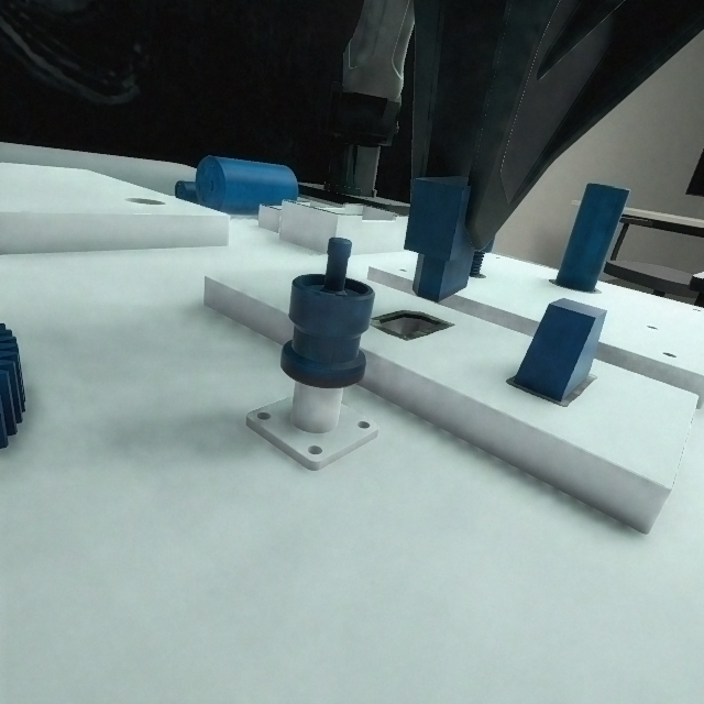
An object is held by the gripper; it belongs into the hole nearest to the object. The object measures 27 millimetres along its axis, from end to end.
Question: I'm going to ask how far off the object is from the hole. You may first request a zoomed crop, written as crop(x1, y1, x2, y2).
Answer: crop(270, 130, 500, 360)
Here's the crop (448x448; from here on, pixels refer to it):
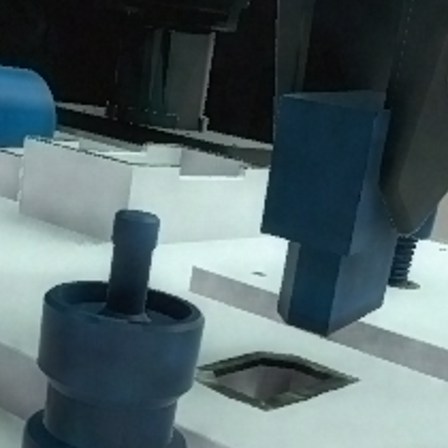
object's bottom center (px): (325, 311)
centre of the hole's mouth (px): (268, 375)
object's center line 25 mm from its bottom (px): (363, 115)
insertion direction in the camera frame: [-0.15, 0.91, 0.38]
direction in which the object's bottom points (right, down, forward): [-0.10, 0.88, 0.46]
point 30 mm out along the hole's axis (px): (317, 139)
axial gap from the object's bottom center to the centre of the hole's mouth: 8.5 mm
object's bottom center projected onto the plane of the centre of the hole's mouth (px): (311, 371)
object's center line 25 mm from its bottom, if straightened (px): (370, 114)
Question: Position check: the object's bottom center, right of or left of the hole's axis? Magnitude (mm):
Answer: right, 5.6 mm
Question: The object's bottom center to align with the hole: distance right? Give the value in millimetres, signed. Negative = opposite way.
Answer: -5.6
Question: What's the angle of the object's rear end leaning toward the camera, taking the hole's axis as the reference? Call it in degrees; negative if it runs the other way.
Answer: 5
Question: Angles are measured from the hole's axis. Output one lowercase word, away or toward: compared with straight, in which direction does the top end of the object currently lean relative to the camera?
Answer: toward
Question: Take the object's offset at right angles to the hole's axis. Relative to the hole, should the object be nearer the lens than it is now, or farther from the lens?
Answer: Nearer
